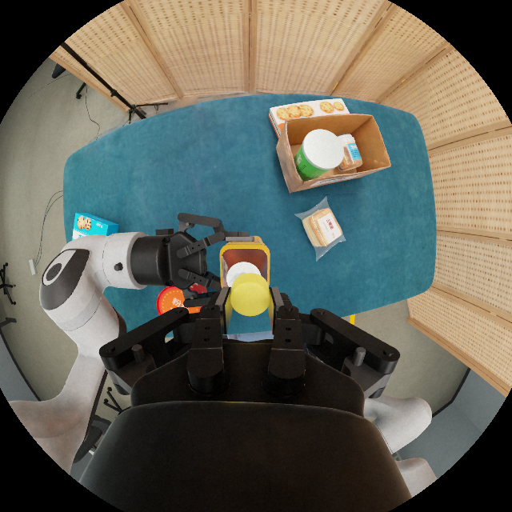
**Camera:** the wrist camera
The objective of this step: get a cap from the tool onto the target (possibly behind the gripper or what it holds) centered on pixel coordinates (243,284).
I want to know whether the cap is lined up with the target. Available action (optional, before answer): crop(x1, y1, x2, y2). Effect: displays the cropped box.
crop(190, 240, 290, 340)
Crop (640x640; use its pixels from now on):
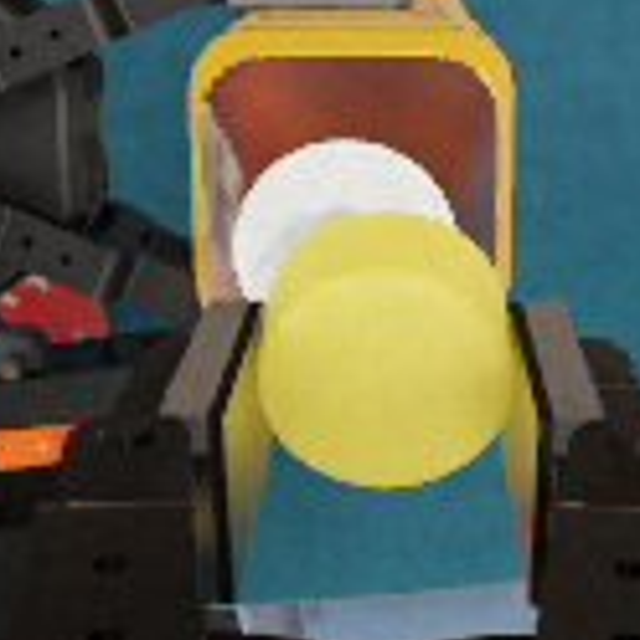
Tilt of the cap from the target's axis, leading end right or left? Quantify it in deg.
Left, 1°
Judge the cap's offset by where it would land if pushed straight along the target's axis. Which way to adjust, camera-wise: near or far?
Near.
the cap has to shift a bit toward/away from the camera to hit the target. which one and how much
toward, 2.0 mm
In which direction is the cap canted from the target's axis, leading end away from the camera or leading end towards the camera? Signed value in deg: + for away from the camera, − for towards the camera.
-9
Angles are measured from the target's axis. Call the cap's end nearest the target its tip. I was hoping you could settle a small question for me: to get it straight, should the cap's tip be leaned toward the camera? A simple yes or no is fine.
No
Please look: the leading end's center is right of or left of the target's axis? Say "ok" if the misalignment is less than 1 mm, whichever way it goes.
Right
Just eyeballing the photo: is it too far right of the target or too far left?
It's too far right.
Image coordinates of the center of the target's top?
(342, 286)
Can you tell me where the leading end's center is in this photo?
(385, 318)
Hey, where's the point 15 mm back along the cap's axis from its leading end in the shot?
(386, 378)
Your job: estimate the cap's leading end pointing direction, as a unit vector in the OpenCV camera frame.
[-0.03, -0.32, 0.95]
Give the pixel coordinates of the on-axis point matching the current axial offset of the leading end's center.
(340, 301)
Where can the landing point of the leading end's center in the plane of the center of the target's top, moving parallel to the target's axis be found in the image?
(385, 303)
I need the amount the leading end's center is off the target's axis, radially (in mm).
6.2 mm
